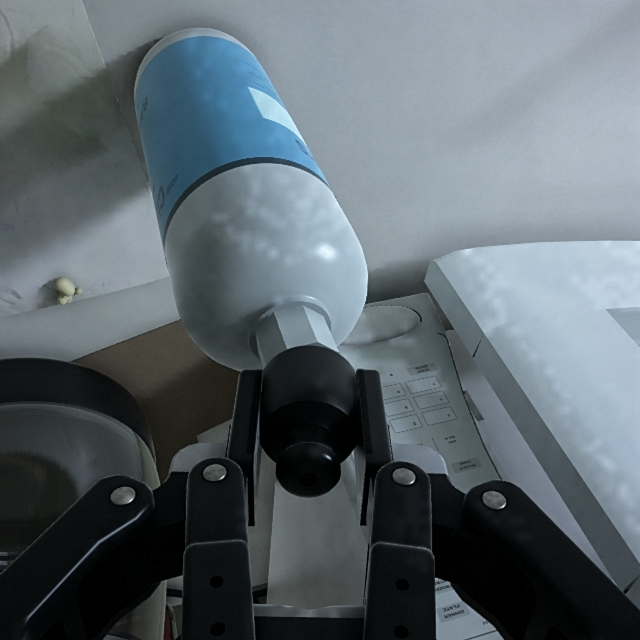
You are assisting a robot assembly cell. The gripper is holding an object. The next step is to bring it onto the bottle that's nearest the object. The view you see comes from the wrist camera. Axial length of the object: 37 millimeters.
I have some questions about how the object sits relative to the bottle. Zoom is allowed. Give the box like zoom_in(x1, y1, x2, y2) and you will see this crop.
zoom_in(160, 270, 430, 540)
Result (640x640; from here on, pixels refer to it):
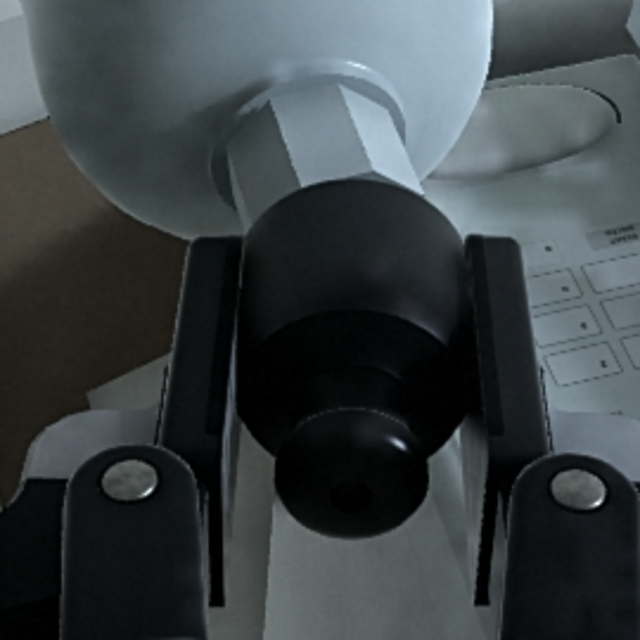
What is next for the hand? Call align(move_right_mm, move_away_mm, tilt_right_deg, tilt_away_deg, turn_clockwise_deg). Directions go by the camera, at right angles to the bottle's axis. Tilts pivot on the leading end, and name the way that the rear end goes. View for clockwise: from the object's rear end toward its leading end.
align(0.0, 0.0, 13, 14, 0)
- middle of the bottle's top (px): (342, 240)
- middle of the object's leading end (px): (353, 269)
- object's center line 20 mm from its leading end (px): (352, 383)
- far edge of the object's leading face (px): (379, 355)
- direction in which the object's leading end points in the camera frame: [-0.01, -0.54, 0.84]
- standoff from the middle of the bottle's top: 0.005 m
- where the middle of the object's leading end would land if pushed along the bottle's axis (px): (342, 240)
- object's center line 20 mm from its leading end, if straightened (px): (401, 399)
